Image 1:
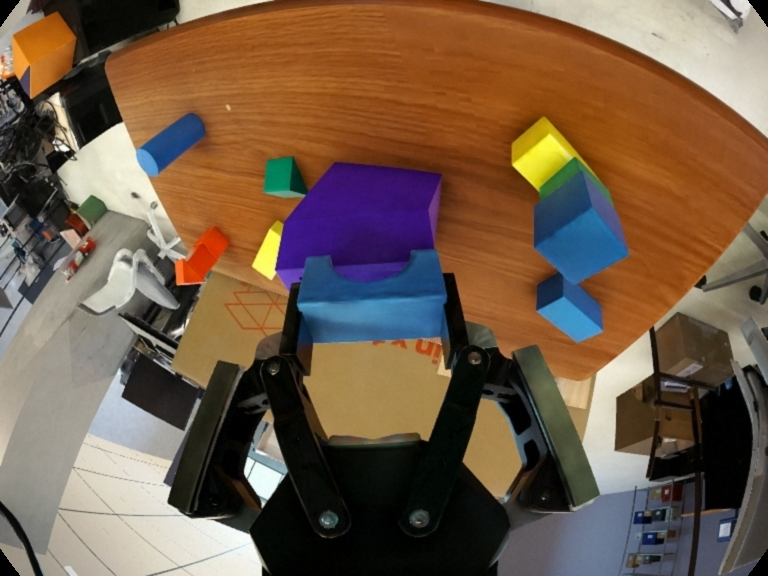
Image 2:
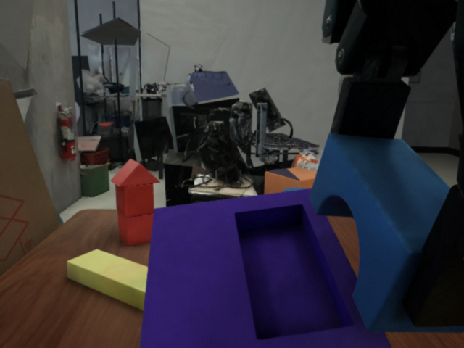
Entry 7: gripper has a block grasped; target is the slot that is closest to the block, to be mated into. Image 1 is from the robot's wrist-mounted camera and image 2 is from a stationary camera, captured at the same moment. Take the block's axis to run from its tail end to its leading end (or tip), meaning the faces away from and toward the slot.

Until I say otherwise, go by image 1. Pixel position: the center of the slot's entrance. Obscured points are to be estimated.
(357, 287)
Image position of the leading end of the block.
(373, 274)
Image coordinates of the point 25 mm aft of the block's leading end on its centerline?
(373, 315)
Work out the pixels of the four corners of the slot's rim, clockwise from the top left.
(298, 277), (411, 269), (411, 297), (312, 302)
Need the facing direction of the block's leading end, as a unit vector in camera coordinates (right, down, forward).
[-0.02, -0.73, 0.68]
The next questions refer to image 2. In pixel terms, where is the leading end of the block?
(372, 253)
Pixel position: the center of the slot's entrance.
(283, 259)
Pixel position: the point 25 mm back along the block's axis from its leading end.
(400, 193)
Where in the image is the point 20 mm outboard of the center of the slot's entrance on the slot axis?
(283, 218)
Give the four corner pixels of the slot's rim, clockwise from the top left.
(234, 212), (302, 204), (354, 325), (256, 340)
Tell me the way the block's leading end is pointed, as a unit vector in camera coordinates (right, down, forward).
[-0.14, 0.84, 0.53]
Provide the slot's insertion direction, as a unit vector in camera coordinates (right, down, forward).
[0.08, 0.83, 0.55]
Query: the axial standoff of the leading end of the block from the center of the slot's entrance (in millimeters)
9.6 mm
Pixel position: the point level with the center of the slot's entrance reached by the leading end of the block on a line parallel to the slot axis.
(369, 273)
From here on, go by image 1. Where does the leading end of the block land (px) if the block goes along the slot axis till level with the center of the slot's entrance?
(373, 258)
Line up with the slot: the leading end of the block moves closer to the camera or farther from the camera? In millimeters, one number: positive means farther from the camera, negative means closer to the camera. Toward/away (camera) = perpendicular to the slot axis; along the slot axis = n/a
28.9
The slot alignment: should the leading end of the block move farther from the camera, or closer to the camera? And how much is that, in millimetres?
farther, 28.9 mm
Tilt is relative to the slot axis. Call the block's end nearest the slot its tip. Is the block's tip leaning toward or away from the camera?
It's leaning away from the camera.
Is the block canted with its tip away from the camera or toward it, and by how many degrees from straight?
Tip away from the camera, 13°
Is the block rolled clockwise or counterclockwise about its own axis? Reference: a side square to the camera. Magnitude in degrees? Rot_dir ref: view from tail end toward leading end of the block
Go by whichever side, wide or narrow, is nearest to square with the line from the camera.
counterclockwise, 5°
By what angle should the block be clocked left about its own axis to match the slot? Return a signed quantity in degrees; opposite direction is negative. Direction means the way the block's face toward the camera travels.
1
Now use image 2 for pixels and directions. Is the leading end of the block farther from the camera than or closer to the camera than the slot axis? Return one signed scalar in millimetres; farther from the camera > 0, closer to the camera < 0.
-1.2
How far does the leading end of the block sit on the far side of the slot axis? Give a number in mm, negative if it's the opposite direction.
-1.2
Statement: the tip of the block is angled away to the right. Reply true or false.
false
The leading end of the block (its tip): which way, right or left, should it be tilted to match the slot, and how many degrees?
Right, 12°
